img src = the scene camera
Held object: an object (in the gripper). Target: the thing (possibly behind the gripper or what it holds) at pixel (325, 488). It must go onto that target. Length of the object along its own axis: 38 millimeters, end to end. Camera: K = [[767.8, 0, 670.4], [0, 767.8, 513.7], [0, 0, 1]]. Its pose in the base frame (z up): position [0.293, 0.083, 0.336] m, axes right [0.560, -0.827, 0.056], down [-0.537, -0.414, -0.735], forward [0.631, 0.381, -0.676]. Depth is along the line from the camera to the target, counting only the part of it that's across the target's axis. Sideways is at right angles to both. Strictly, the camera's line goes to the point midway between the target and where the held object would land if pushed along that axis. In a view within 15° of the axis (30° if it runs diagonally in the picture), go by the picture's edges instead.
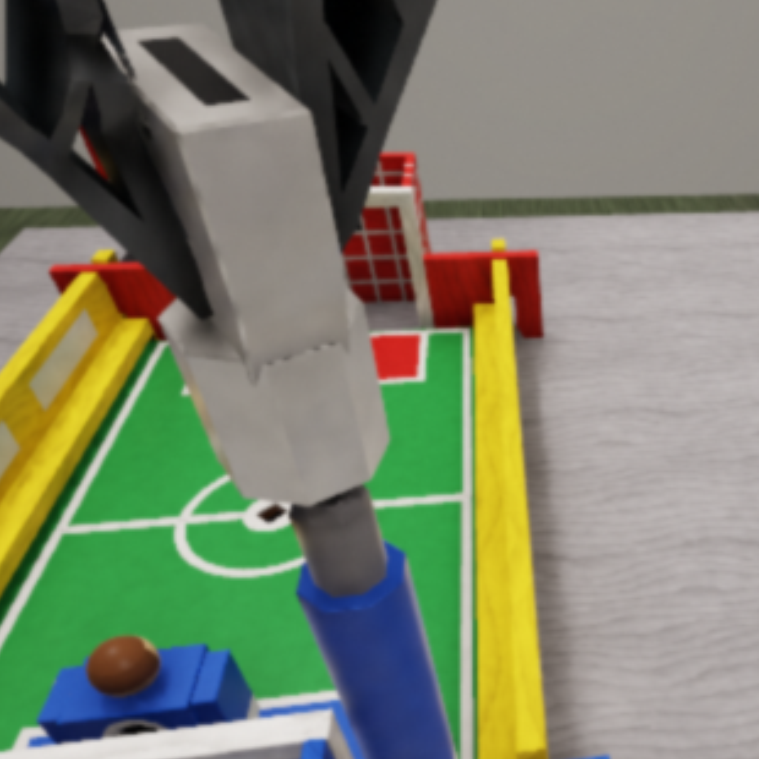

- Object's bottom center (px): (307, 451)
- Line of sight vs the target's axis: 52 deg
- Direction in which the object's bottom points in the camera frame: [-0.12, 0.68, 0.72]
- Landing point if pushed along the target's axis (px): (313, 468)
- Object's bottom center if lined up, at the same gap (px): (319, 471)

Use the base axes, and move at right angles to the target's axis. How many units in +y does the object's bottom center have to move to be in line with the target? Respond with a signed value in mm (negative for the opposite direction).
-3.8

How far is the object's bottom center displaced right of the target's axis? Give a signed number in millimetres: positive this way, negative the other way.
-0.5

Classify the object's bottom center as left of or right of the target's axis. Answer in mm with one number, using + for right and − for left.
-0.5

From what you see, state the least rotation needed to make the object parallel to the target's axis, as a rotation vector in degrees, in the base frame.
[-5, 1, 0]

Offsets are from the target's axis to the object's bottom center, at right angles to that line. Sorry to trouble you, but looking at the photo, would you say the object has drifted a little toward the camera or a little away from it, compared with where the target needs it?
away

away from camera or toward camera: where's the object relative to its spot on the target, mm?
away from camera, 4.0 mm

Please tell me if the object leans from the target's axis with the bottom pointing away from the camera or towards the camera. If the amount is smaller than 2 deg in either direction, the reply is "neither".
Away

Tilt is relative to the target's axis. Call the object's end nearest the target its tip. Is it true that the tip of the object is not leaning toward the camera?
Yes

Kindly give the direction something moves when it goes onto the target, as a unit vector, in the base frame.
[0.00, 0.00, -1.00]

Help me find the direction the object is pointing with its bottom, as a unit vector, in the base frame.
[0.02, 0.09, -1.00]
